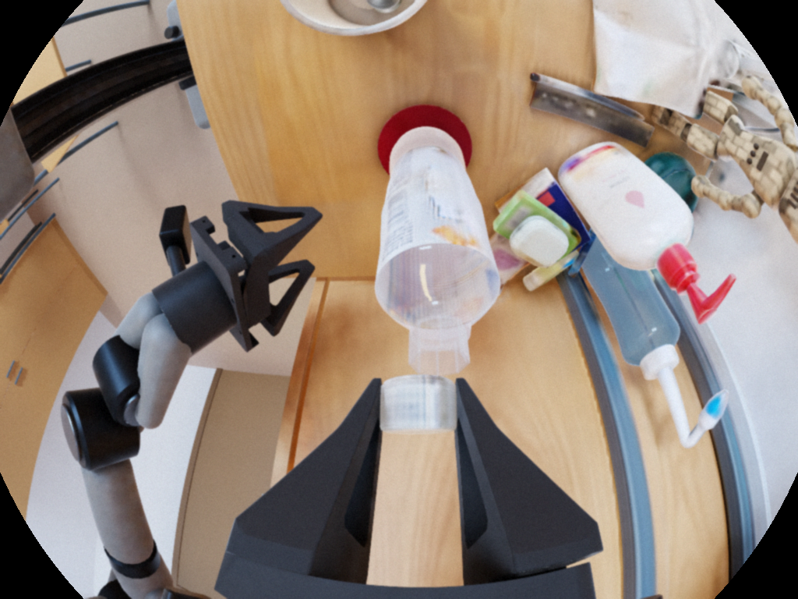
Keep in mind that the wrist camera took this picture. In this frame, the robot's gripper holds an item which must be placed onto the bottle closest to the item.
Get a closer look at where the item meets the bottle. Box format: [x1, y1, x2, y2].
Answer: [310, 300, 490, 480]
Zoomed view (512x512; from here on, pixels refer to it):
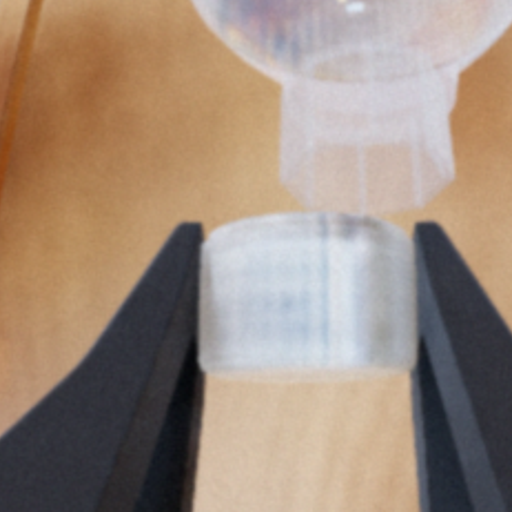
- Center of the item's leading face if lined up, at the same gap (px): [369, 224]
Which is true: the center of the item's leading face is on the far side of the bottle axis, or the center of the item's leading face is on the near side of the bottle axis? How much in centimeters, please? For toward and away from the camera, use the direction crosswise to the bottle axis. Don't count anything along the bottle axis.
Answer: 0.33 cm to the far side
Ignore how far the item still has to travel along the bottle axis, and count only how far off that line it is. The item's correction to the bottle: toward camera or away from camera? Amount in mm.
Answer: Toward camera, 3.3 mm.
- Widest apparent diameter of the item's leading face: 198 px
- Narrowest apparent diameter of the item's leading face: 47 px
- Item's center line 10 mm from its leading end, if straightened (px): [307, 304]
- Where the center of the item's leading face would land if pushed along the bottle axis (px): [307, 194]
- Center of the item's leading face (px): [307, 236]
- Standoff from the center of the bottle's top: 0.65 cm
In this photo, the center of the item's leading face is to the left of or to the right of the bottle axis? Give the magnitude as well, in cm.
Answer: 0.83 cm left
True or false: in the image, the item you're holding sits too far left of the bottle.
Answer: True
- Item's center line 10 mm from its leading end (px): [308, 307]
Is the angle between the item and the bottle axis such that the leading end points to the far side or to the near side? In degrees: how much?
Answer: 10.9° to the near side
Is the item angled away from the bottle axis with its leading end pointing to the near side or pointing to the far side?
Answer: Near side
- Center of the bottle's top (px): [367, 181]
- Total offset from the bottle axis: 0.90 cm
